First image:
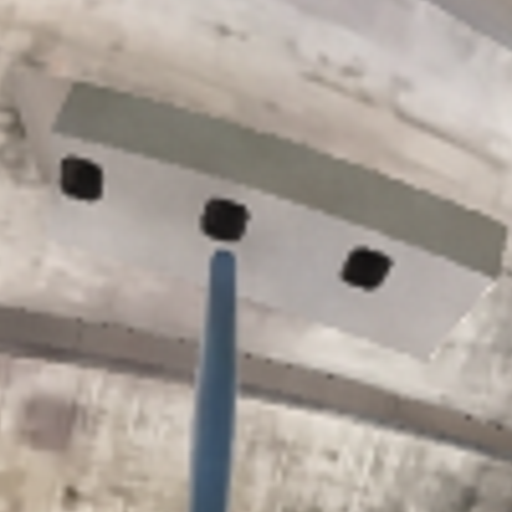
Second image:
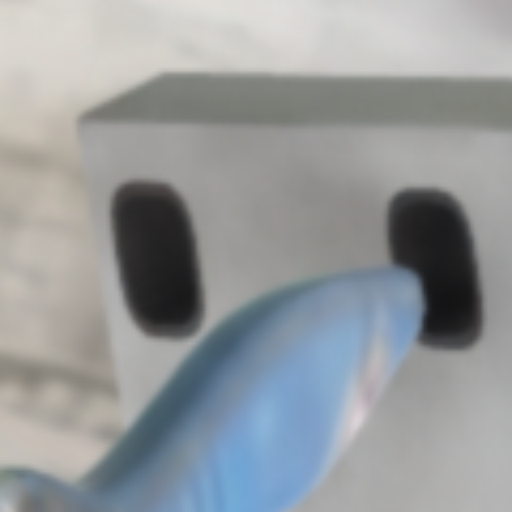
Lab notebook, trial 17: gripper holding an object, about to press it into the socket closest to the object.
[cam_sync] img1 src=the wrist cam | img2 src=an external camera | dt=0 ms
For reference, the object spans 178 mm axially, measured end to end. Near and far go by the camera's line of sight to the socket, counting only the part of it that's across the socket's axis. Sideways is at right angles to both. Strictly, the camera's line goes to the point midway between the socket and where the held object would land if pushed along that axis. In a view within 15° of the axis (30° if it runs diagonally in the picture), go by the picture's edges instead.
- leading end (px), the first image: (223, 250)
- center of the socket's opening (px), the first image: (224, 220)
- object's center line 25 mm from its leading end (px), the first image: (217, 346)
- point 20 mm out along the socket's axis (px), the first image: (200, 290)
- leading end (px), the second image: (406, 290)
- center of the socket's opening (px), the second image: (435, 269)
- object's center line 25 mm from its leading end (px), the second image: (318, 363)
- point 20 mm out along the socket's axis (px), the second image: (327, 331)
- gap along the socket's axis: 8 mm
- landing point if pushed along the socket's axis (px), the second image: (450, 264)
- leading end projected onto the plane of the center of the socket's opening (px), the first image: (232, 222)

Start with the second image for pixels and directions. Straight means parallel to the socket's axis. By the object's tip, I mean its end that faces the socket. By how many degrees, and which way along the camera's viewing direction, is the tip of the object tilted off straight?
12° away from the camera

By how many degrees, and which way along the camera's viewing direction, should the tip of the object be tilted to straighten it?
12° toward the camera

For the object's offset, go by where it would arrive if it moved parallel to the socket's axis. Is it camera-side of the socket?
Yes.

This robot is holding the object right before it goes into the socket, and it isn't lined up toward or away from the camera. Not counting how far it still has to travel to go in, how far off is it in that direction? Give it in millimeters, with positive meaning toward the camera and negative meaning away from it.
+2 mm

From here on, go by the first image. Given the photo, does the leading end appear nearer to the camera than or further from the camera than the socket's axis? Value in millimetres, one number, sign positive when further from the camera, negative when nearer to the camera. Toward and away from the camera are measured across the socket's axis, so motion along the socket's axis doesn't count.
-1

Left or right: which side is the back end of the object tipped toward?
Right
